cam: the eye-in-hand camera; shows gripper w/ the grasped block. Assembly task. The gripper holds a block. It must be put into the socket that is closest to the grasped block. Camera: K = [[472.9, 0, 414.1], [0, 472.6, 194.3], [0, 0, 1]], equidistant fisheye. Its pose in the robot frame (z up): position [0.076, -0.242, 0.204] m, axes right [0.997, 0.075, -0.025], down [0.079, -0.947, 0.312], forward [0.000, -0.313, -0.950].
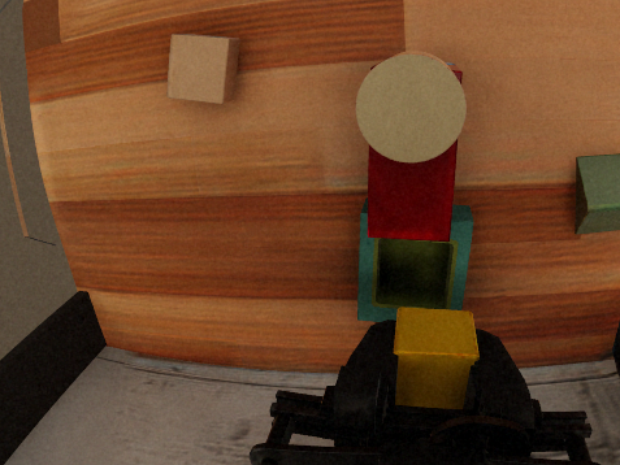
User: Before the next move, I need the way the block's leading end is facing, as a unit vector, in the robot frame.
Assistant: [-0.01, 0.01, -1.00]
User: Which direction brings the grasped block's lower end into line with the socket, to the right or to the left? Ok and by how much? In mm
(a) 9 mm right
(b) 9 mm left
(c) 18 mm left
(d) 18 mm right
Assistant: b
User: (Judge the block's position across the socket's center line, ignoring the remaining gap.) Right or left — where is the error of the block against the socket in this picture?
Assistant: Right
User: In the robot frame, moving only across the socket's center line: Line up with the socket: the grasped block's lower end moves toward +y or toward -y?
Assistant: +y
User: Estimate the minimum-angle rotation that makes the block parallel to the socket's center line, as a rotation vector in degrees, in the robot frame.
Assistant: [-1, 0, 0]
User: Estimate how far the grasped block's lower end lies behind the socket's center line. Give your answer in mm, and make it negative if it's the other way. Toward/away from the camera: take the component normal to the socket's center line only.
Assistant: 11
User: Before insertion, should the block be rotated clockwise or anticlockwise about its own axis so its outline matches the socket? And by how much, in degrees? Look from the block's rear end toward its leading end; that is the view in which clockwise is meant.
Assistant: clockwise, 1 degree
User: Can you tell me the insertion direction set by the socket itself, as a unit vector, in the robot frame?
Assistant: [0.00, 0.00, -1.00]
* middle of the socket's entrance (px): (413, 274)
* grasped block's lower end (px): (432, 338)
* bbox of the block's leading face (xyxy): [394, 305, 473, 368]
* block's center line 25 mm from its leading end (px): (433, 379)
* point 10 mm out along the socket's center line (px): (412, 285)
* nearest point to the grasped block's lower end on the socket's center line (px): (411, 316)
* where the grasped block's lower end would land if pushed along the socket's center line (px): (431, 295)
